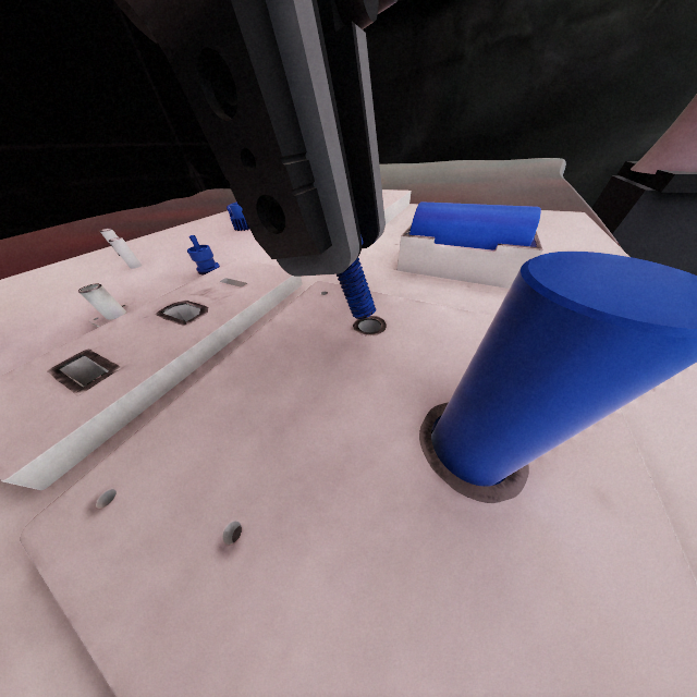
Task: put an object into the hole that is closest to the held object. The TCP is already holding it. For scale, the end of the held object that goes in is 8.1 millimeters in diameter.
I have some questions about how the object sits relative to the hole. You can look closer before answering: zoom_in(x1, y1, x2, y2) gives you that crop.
zoom_in(290, 240, 420, 370)
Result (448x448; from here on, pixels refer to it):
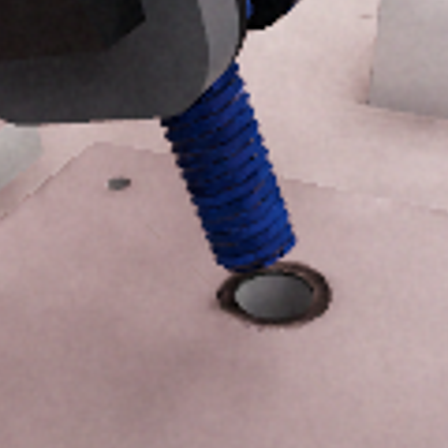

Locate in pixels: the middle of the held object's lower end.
[256, 250]

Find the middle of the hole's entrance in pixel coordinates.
[274, 293]

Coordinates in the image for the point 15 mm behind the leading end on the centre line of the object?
[201, 102]

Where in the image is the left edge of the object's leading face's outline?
[216, 262]

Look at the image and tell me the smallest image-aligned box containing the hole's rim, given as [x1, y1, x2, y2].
[235, 269, 314, 318]

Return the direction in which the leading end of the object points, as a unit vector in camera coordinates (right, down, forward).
[0.35, 0.76, 0.55]

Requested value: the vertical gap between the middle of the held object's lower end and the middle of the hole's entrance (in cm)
1.01 cm

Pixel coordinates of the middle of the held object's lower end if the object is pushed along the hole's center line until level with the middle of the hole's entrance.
[255, 329]

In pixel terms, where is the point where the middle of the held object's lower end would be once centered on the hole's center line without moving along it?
[277, 216]

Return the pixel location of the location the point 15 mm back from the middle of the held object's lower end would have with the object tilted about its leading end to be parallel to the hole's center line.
[257, 100]

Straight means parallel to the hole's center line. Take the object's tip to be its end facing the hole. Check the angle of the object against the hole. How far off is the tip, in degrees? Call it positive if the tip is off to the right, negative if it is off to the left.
+19°

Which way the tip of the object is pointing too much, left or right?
It points too much to the right.

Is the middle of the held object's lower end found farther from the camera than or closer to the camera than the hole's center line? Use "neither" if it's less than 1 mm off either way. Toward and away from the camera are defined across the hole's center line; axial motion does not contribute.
Closer

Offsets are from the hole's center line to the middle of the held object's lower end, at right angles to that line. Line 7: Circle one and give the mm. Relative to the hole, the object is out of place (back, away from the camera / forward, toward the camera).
Forward, toward the camera, 6.1 mm

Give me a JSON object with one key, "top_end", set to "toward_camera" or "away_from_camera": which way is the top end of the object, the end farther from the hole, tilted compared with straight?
{"top_end": "away_from_camera"}
